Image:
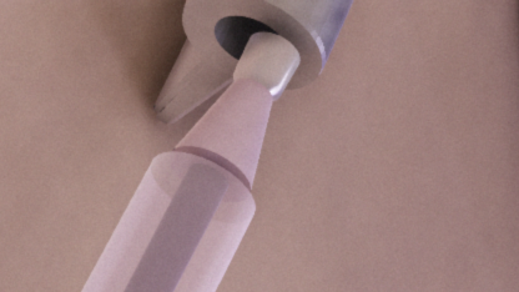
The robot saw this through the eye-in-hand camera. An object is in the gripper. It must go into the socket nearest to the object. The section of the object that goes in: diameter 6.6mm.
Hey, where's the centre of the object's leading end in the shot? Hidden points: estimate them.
[274, 51]

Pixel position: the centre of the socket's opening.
[251, 42]

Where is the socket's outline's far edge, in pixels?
[242, 62]

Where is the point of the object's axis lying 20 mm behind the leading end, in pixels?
[184, 224]

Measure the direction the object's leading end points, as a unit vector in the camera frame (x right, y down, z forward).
[0.43, -0.83, 0.35]

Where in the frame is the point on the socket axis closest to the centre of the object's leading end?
[247, 51]

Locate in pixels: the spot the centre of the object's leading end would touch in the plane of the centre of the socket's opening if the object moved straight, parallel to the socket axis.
[278, 42]

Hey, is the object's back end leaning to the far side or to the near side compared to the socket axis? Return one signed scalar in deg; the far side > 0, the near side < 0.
-1.2

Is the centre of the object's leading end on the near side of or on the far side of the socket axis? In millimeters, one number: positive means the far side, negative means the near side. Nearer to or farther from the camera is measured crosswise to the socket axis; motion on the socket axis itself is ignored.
-2.0

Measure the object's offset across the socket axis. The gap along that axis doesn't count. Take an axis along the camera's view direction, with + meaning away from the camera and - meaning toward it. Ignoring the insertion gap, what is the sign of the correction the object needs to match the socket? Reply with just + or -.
+

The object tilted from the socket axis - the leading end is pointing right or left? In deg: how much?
right, 2.4°

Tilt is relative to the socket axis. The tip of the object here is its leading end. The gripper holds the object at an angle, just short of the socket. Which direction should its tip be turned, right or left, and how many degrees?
Left, 2.4 degrees
